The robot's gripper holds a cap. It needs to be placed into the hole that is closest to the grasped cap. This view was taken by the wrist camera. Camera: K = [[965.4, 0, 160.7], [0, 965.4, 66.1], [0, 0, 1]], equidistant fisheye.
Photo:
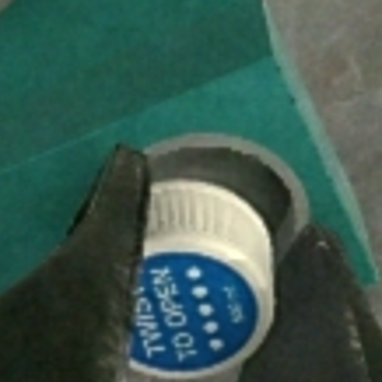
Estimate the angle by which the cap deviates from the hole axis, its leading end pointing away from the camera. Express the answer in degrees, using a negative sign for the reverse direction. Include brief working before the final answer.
If it were straight, the cap would be seen about 37° from end-on
It's seen about 37° from end-on
Its tail end leans 37 - 37 = 0°
Answer: 0
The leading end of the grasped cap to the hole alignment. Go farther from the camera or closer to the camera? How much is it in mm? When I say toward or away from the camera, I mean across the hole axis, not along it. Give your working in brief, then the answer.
Leading end at [180, 255], hole at [204, 225]
Gap along the axis ≈ 12.3 mm
Pushed straight in, it lands at [180, 214]
Its miss has a component of 11.2 px closer to the camera
Scale that way ≈ 4.5 px/mm
Offset = 11.2 / 4.5 = 2.5 mm
Answer: Farther, 2.5 mm
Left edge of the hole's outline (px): [111, 226]
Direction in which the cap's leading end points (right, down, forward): [0.03, -0.43, 0.90]
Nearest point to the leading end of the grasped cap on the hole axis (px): [205, 266]
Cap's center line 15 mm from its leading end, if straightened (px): [180, 313]
